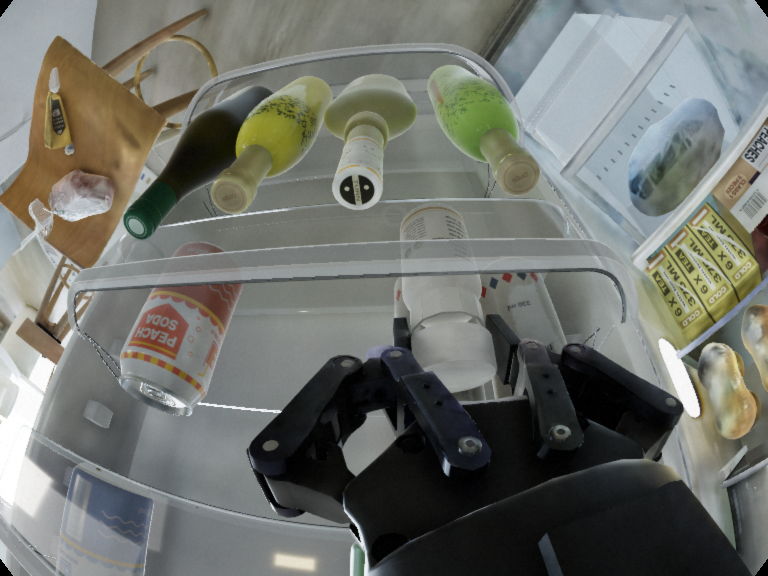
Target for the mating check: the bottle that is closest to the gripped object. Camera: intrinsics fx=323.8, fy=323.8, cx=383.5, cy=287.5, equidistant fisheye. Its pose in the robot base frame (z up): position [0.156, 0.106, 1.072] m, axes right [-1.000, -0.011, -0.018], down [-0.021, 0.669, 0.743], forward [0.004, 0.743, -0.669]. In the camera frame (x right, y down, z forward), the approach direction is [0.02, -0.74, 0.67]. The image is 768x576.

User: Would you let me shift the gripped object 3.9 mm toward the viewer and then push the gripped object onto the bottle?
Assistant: Not yet. Swing the gripped object's rear end 4 deg toward the viewer, pivoting on its leading end. Then make that move, and push it straight on.
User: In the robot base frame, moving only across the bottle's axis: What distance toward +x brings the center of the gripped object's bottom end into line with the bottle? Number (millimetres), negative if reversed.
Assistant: +0.6
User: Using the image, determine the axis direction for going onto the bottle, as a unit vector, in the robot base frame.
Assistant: [0.00, 0.00, -1.00]
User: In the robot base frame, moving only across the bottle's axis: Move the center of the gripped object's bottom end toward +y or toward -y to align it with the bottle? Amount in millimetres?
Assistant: -y, 3.9 mm
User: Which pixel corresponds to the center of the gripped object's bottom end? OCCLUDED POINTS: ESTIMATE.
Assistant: x=448, y=344
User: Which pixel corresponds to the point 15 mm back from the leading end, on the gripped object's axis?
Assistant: x=452, y=371
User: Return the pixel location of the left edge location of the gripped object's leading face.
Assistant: x=405, y=350
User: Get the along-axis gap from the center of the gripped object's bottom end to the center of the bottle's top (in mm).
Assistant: 3.4 mm
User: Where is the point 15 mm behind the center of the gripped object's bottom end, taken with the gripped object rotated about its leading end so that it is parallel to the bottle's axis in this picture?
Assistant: x=451, y=370
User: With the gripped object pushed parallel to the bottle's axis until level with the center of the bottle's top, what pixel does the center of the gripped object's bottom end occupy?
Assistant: x=448, y=339
